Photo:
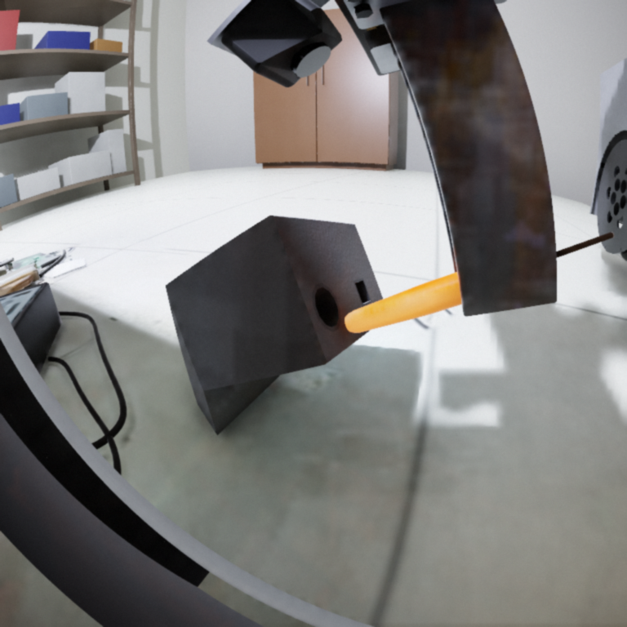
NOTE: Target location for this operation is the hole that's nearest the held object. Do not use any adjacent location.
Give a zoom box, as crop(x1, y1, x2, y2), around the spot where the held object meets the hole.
crop(310, 240, 480, 410)
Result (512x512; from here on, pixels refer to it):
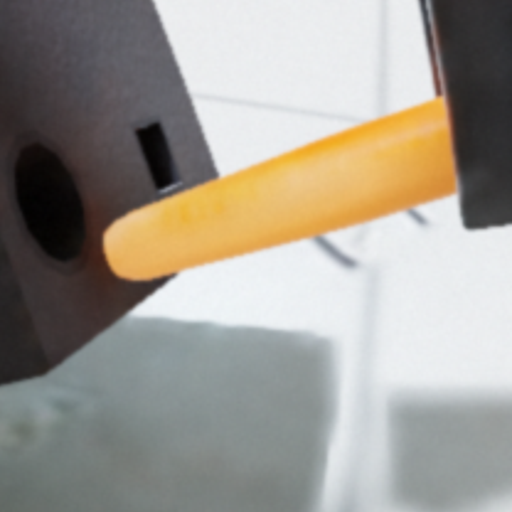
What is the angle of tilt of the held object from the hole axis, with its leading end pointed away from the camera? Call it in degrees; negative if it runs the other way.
-4
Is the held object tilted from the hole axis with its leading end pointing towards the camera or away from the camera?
towards
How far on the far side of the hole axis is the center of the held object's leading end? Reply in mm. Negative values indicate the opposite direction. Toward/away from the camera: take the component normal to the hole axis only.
7
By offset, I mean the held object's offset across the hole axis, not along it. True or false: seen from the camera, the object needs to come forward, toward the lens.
True
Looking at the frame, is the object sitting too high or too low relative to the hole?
Too low
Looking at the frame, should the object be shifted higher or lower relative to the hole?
Higher
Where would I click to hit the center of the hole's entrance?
(51, 202)
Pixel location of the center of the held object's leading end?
(115, 253)
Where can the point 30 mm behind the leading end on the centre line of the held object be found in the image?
(399, 160)
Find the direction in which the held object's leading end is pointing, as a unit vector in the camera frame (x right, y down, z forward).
[-0.84, 0.29, 0.46]
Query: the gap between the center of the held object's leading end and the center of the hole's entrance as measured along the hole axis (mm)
1 mm
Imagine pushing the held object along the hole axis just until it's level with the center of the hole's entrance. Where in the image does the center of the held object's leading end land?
(103, 257)
